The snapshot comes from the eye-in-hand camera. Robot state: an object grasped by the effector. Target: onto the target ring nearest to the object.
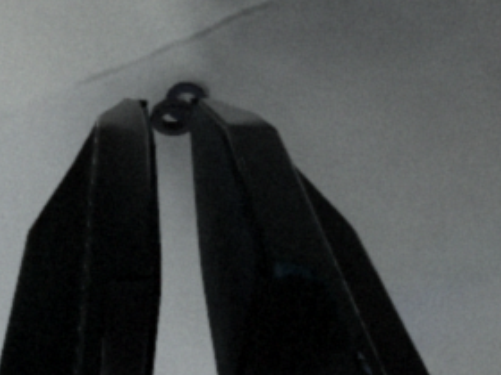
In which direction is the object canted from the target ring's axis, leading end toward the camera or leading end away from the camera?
Toward

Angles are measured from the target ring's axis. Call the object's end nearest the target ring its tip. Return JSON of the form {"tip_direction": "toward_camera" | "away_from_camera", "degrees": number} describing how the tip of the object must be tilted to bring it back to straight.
{"tip_direction": "away_from_camera", "degrees": 24}

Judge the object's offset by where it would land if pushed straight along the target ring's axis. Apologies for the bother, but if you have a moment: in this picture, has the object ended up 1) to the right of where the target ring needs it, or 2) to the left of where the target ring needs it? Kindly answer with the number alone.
2

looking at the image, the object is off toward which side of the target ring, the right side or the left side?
the left side

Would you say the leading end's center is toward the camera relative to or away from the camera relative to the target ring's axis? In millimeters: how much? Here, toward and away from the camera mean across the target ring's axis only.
Toward, 3 mm

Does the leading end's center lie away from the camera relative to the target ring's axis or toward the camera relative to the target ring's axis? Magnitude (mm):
Toward, 3 mm
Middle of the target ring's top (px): (186, 103)
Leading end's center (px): (173, 113)
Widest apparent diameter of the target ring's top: 42 px
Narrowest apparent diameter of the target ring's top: 38 px
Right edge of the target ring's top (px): (207, 101)
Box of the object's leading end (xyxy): [150, 97, 196, 128]
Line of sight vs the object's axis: 49 deg
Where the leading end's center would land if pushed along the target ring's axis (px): (170, 91)
